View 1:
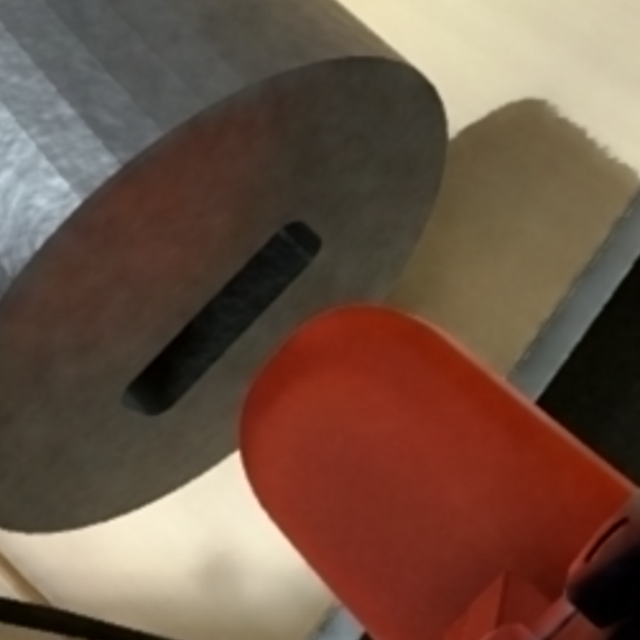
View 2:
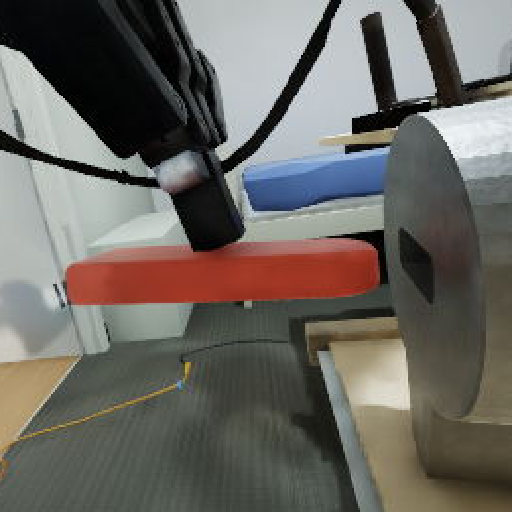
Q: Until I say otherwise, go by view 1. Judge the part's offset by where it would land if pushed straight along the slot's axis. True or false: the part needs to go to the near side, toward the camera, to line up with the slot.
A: False

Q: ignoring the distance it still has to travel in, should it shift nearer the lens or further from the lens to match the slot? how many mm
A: further from the lens, 2 mm

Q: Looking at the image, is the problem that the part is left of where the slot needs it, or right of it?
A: It's right of it.

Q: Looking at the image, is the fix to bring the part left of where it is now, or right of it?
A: The fix is to bring it left.

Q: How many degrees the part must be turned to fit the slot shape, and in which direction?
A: 8° clockwise

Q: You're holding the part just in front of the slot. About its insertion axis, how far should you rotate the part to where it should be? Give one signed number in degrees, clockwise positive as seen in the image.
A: +8°

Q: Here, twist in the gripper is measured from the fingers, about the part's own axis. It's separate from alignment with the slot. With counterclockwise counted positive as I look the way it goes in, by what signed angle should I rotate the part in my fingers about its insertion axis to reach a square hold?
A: -2°

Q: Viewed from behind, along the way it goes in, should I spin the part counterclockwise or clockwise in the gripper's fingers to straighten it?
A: clockwise

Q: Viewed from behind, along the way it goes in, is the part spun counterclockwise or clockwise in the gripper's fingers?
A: counterclockwise
